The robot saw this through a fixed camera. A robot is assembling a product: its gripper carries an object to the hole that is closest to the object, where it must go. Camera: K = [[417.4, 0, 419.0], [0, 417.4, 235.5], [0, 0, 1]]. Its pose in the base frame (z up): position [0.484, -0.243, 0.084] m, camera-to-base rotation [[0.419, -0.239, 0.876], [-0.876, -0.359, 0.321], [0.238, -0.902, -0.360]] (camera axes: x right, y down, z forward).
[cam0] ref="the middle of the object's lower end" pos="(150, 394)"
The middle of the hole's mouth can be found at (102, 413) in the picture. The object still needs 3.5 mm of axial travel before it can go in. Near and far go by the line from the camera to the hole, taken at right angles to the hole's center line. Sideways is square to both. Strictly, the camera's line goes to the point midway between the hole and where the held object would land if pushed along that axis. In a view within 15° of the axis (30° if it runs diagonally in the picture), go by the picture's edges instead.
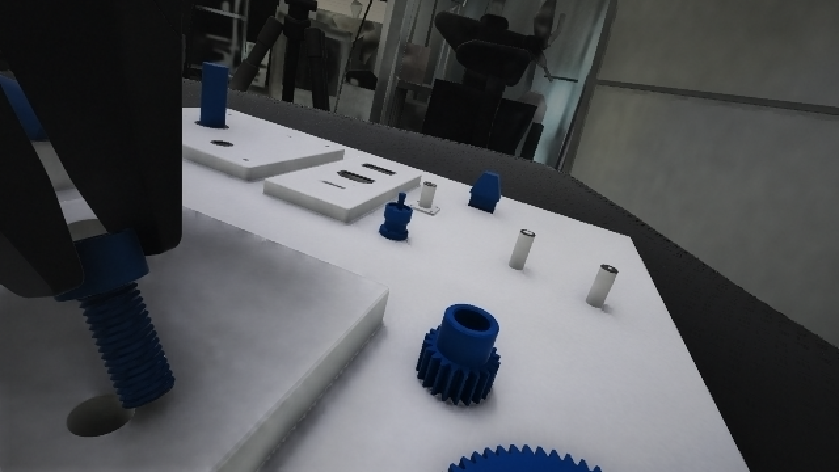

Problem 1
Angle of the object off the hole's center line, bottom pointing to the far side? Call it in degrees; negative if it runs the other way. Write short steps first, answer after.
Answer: If it were straight, the object would be seen about 47° from end-on
It's seen about 70° from end-on
Its back end leans 70 - 47 = 23° to the far side, so its bottom points to the near side
=> -23
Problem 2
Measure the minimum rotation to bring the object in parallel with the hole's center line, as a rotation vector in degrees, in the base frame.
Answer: [28, 3, 0]
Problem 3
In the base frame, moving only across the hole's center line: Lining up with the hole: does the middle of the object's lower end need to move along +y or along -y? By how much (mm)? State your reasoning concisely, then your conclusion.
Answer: Move right ≈ -6.7 mm, along [0.85, -0.52, 0.00]
Move to the far side ≈ 1.4 mm, along [0.52, 0.85, 0.00]
y: -6.7 × -0.52 + 1.4 × 0.85 = 4.7 mm
=> +y, 4.7 mm
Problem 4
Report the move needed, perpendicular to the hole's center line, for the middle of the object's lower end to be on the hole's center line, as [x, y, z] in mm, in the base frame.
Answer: [-5.0, 4.7, 0.0]
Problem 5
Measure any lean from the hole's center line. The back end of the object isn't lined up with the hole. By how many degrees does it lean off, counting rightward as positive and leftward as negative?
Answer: -17°
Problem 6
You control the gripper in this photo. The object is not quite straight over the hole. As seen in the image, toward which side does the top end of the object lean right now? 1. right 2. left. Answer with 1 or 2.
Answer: 2
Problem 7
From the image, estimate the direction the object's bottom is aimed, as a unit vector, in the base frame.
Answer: [0.05, -0.47, -0.88]
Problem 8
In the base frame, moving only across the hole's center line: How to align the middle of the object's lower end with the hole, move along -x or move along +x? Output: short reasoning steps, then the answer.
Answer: Move right ≈ -6.7 mm, along [0.85, -0.52, 0.00]
Move to the far side ≈ 1.4 mm, along [0.52, 0.85, 0.00]
x: -6.7 × 0.85 + 1.4 × 0.52 = -5.0 mm
=> -x
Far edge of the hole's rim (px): (102, 394)
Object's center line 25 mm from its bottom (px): (93, 257)
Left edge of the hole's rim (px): (66, 420)
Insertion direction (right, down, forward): [-0.24, 0.90, 0.36]
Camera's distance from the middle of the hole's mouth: 9.3 cm
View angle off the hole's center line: 46 deg
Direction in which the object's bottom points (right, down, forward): [0.22, 0.95, 0.21]
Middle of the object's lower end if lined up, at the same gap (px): (101, 397)
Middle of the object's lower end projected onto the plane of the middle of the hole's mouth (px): (149, 409)
